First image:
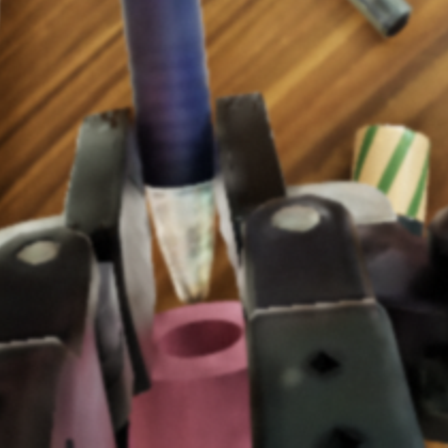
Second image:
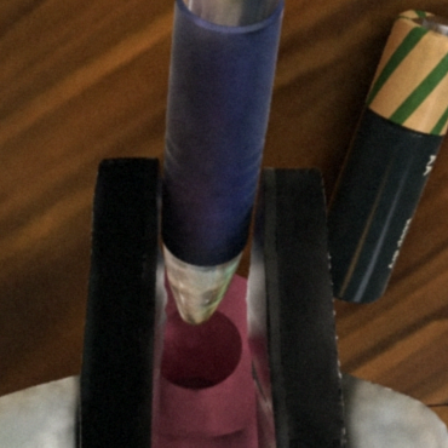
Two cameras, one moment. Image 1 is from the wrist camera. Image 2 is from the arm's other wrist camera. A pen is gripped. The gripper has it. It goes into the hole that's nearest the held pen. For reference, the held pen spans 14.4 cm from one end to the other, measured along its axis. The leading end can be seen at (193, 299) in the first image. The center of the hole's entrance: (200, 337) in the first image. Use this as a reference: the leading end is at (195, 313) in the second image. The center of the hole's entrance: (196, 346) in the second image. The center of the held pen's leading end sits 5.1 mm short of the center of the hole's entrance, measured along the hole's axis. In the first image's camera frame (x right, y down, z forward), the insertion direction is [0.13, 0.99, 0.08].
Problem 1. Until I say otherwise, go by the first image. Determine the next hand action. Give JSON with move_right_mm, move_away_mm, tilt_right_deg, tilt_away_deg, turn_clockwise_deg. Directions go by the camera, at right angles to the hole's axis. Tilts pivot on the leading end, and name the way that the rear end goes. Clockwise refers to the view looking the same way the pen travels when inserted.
{"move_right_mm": 0.2, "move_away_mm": -1.7, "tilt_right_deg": -1, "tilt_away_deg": 5, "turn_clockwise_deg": 0}
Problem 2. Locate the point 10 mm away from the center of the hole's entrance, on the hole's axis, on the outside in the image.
(191, 270)
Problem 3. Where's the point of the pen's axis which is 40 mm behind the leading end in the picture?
(163, 30)
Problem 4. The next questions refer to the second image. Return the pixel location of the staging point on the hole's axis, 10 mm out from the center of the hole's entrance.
(198, 300)
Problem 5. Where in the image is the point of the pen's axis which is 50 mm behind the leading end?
(224, 46)
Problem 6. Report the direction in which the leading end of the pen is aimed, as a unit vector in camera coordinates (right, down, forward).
[-0.07, 0.70, 0.72]
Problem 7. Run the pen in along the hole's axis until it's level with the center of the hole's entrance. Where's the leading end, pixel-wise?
(194, 336)
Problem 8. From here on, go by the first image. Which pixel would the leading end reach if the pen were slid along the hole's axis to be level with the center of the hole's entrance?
(198, 333)
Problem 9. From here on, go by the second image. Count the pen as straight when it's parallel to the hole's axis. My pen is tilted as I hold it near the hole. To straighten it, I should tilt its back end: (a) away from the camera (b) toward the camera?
a
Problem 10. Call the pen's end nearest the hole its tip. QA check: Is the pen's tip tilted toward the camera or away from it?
The tip is tilted 4.6° away from the camera.
